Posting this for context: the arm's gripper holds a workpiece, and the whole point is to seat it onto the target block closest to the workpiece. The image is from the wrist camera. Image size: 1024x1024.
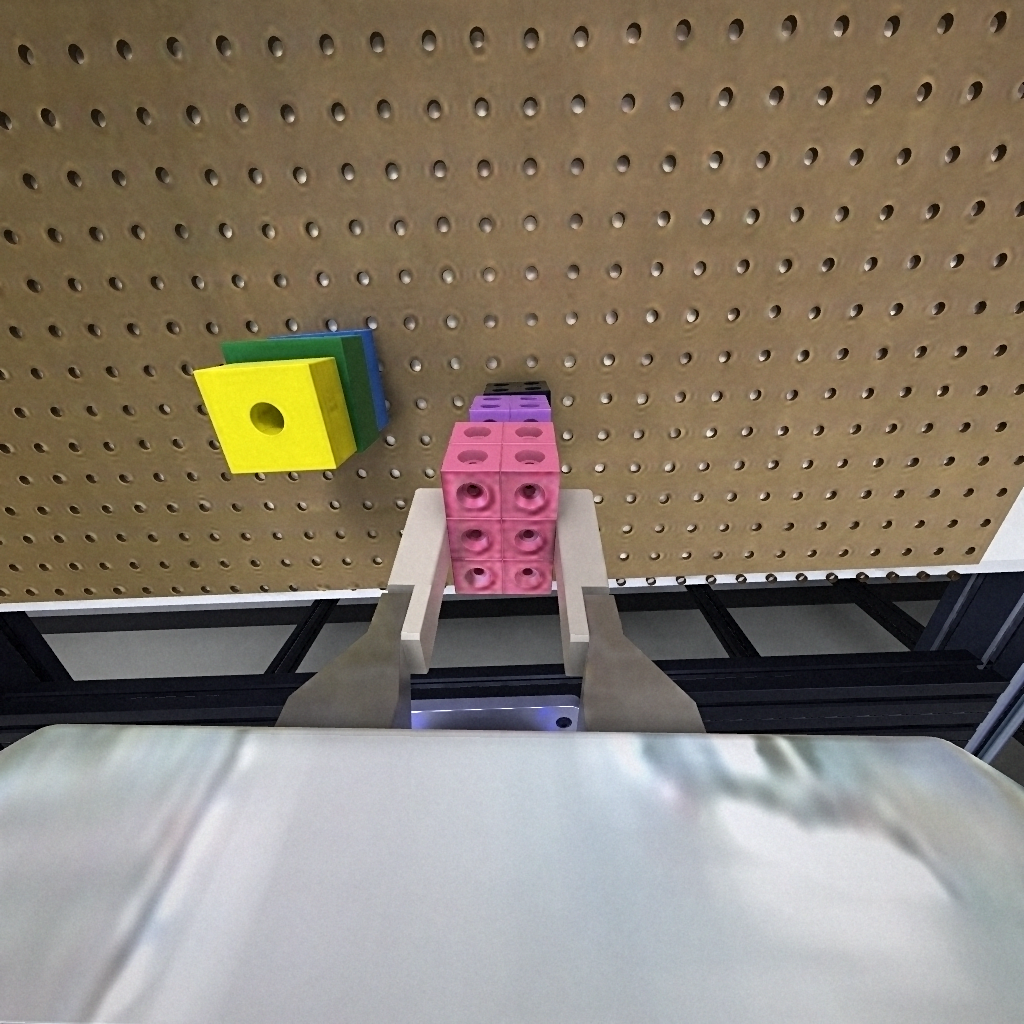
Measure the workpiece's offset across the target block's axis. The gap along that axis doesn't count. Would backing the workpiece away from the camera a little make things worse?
No
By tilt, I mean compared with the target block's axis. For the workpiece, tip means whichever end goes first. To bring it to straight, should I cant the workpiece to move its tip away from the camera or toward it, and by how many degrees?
Tip away from the camera, 10°
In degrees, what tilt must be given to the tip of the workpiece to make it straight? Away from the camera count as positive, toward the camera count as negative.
+10°
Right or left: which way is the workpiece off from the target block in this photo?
It's off to the left.
